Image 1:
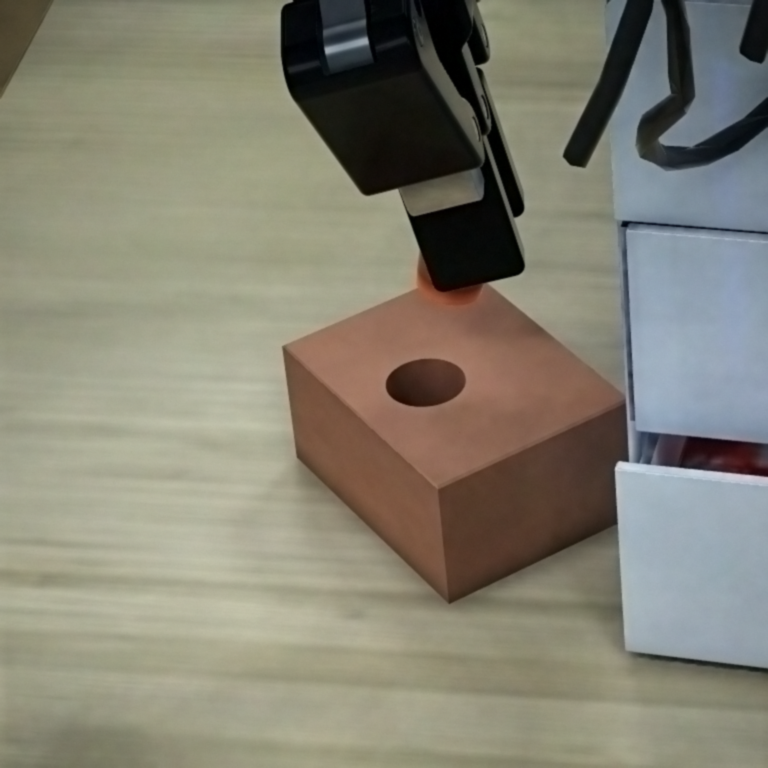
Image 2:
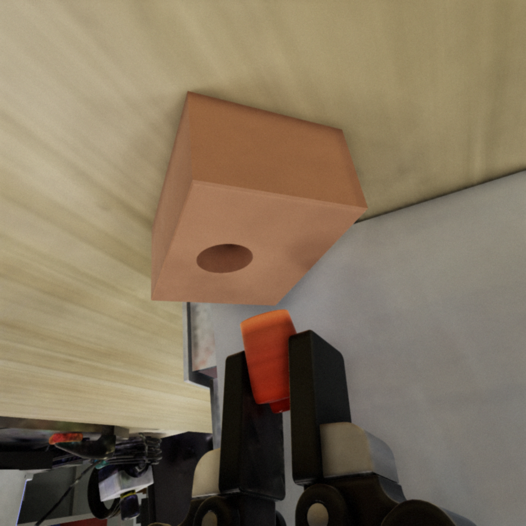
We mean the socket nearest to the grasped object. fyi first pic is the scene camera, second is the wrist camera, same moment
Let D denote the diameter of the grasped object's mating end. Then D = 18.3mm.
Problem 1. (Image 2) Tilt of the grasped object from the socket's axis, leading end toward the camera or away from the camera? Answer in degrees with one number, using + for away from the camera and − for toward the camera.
-12
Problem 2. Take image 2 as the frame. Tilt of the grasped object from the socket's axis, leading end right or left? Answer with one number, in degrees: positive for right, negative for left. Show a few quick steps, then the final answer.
Leading end at (263, 316)
20 mm back along its center line: (282, 381)
If it were straight, that would be at (272, 381)
The difference has a component of 9.9 px right
At about 3.4 px/mm, that's 9.9 / 3.4 = 2.9 mm
Its back end leans asin(2.9 / 20) = 8° that way, so its leading end points left
Final answer: -8
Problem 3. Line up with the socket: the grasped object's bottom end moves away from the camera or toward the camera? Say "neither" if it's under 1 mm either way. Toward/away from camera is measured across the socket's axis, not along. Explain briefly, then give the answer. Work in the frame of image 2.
Image 2: leading end at (263, 316), socket at (224, 259)
Image 1: leading end at (448, 286), socket at (425, 382)
Let g be the gap along the axis, d the offset away from image 2's camera, and s the offset to the right in image 2
s ≈ 10.3 mm
In image 2 it looks 19.1 mm out along the axis: 0.86 g + 0.51 d - 0.02 s = 19.1
In image 1 it looks 21.7 mm out along the axis: 0.8 g - 0.37 d + 0.47 s = 21.7
Solving: g = 21.7 mm, d = 1.3 mm
Final answer: Toward
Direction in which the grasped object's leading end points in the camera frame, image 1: [-0.17, 0.79, 0.59]
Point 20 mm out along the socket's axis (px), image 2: (230, 314)
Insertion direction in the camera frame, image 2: [-0.13, -0.86, 0.49]
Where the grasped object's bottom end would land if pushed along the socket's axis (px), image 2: (255, 257)
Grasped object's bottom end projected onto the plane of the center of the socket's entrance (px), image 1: (455, 361)
